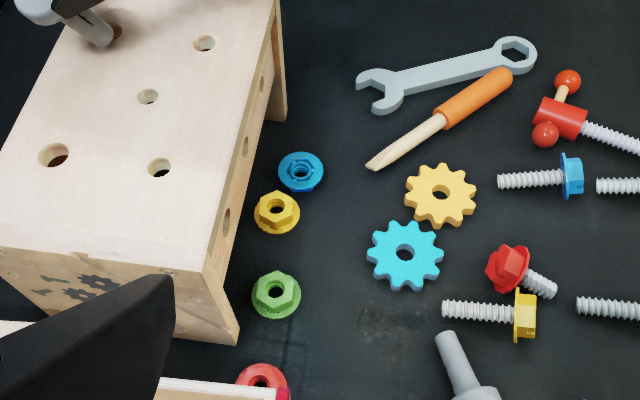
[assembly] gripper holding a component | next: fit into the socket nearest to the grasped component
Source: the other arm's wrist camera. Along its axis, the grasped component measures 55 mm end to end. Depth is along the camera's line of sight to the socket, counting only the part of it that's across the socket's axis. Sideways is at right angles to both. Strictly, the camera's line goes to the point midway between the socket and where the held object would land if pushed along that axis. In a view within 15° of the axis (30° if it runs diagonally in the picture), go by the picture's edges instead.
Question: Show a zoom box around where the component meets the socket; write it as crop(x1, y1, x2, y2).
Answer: crop(50, 0, 160, 110)
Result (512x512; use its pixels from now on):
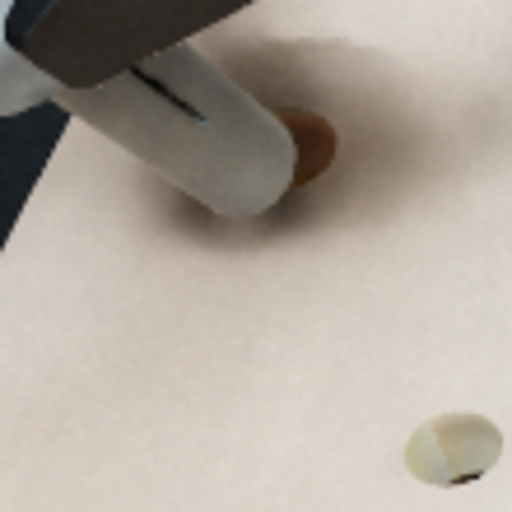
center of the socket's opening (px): [277, 150]
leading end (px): [248, 167]
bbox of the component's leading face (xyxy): [200, 116, 297, 219]
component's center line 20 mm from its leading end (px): [150, 92]
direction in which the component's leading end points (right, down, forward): [0.25, 0.20, 0.95]
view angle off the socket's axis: 50°
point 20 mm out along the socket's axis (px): [229, 31]
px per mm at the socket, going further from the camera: 5.2
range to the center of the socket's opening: 40.8 cm
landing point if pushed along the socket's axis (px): [275, 231]
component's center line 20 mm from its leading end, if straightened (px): [196, 44]
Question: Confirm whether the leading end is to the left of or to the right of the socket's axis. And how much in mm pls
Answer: left, 4.2 mm
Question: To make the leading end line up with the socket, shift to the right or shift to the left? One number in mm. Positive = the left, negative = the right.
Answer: -4.2
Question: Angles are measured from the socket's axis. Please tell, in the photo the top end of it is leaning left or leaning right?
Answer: left
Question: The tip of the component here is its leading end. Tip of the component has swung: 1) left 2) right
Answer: 2
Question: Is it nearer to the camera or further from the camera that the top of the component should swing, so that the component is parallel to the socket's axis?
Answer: further
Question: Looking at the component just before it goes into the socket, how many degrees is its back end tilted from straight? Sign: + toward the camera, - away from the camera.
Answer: +11°
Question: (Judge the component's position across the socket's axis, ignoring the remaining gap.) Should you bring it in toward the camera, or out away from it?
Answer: Out away from it
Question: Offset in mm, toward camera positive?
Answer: 14.6 mm
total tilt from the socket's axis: 24°
